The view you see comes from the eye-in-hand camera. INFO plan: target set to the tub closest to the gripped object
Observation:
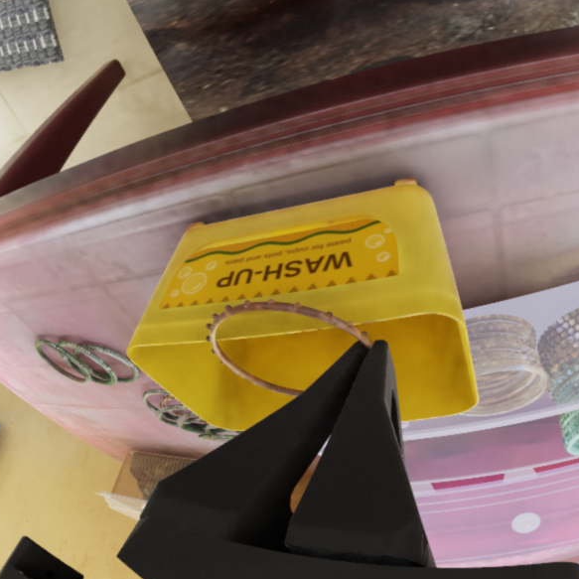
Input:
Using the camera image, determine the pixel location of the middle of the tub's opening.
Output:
(306, 389)
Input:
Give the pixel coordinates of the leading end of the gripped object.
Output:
(294, 353)
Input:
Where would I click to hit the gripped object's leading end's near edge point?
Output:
(298, 300)
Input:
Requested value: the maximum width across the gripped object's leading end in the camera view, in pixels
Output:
183
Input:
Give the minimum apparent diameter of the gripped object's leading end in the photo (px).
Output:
90
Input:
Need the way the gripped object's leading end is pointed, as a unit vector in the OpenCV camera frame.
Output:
[0.15, -0.61, 0.78]
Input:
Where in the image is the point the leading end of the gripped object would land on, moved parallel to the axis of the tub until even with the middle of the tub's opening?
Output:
(295, 343)
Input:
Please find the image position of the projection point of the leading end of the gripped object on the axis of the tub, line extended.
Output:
(305, 399)
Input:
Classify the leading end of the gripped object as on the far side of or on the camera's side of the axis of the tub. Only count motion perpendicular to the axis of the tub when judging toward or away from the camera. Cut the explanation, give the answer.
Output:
camera's side
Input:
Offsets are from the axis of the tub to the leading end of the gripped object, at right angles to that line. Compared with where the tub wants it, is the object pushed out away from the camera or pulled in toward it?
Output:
Pulled in
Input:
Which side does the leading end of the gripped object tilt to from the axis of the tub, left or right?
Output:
right
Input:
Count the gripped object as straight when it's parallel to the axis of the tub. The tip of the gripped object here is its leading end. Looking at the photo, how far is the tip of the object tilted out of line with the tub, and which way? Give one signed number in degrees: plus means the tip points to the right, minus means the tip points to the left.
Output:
6°
